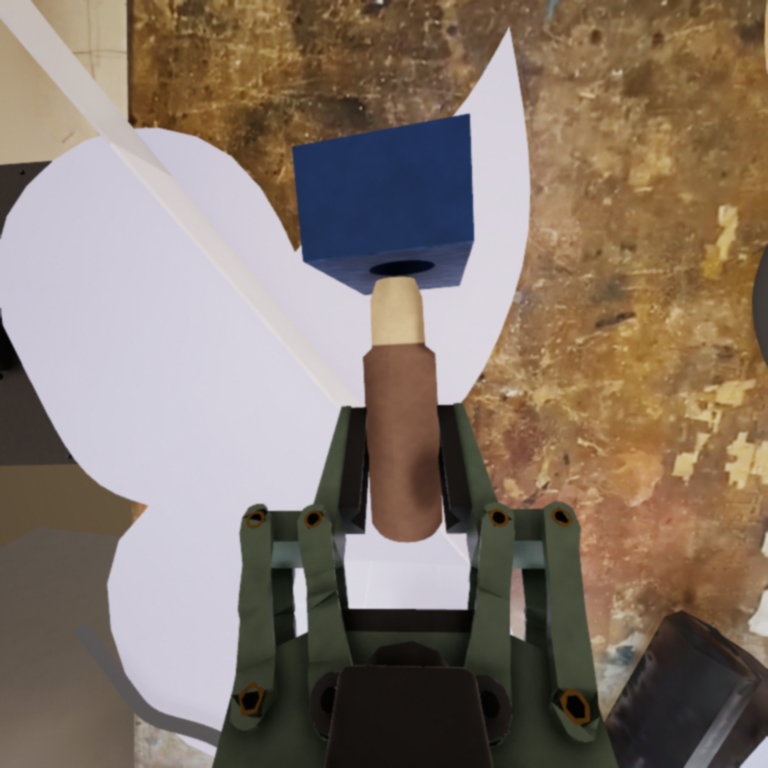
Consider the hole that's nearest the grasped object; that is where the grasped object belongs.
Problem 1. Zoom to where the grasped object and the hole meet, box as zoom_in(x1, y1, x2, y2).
zoom_in(230, 230, 520, 520)
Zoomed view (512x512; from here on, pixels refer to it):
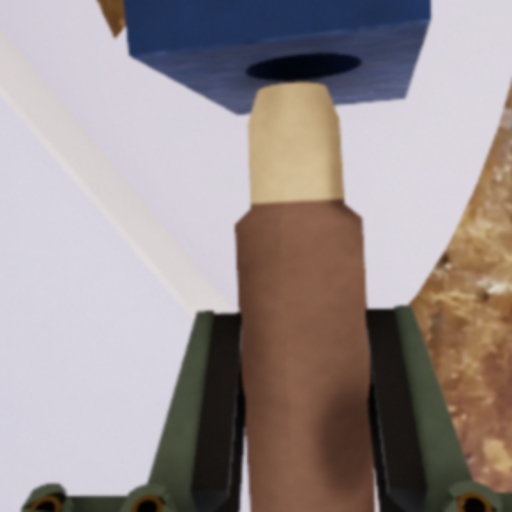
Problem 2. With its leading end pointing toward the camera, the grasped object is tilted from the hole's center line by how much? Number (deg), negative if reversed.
-1
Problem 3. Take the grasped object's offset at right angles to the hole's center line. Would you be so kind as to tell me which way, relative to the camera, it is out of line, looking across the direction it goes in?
Away from the camera
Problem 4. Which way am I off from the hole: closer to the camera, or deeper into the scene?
Deeper into the scene.
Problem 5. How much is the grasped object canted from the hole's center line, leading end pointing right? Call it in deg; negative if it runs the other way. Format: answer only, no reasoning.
1
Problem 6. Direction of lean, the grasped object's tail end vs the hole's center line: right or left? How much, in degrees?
1 degree left
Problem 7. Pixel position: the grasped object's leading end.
(291,86)
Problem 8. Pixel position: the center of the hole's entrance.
(303,68)
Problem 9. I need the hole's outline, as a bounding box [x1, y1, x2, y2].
[245, 53, 361, 80]
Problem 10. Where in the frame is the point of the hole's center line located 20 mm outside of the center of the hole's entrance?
(308,151)
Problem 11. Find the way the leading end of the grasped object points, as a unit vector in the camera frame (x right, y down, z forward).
[-0.06, -0.99, -0.10]
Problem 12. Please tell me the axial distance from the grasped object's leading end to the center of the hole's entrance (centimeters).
0.25
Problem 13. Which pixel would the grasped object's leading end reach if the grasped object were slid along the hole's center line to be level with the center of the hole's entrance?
(291,76)
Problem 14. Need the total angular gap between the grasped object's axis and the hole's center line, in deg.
1
